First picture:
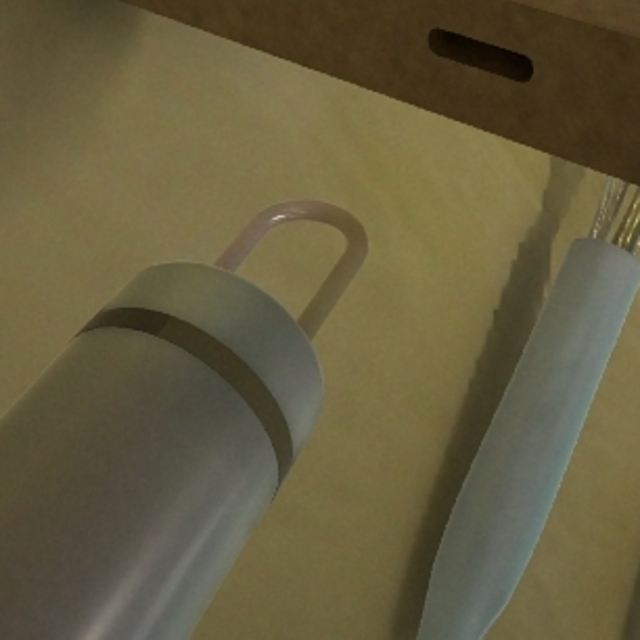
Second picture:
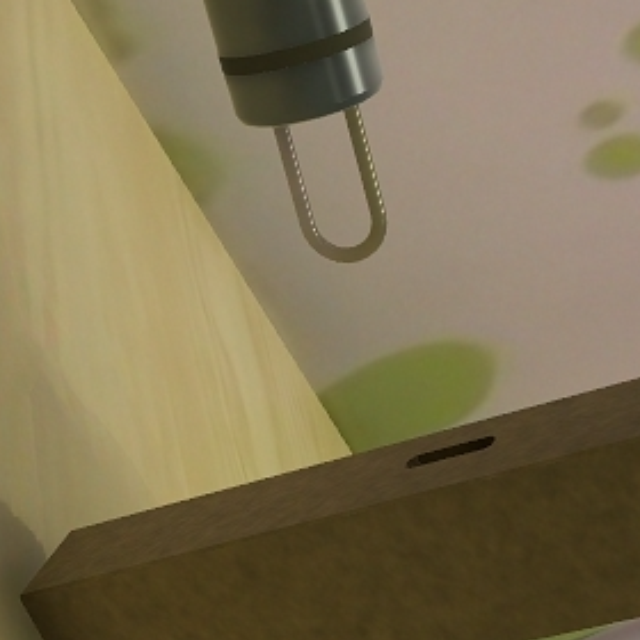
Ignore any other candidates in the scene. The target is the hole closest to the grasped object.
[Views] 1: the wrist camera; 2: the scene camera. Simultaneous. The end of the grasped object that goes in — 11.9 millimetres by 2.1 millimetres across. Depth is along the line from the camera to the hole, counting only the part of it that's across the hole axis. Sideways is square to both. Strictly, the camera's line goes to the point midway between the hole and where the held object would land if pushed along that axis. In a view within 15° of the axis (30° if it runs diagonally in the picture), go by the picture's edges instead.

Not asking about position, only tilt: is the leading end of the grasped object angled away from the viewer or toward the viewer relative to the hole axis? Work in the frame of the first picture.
away
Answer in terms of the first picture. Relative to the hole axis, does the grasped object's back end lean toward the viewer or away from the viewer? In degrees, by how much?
toward, 7°
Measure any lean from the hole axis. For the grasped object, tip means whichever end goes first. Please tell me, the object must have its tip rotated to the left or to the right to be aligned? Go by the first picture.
To the right.
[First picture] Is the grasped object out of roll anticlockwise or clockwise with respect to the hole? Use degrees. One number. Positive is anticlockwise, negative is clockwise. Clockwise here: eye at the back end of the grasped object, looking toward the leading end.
0
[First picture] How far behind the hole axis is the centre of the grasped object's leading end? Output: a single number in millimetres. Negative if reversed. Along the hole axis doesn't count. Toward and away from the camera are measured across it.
+1.7
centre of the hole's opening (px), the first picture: (479, 54)
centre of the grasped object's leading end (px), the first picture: (331, 206)
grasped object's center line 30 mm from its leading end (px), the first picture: (163, 429)
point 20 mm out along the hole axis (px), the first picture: (390, 144)
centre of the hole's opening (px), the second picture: (449, 452)
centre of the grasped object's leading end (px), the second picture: (354, 262)
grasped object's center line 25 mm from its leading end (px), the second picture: (303, 72)
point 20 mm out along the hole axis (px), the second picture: (392, 323)
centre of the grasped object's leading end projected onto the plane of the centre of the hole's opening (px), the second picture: (442, 459)
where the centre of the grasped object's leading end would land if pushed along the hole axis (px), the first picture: (472, 64)
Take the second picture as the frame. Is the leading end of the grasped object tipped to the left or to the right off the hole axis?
left
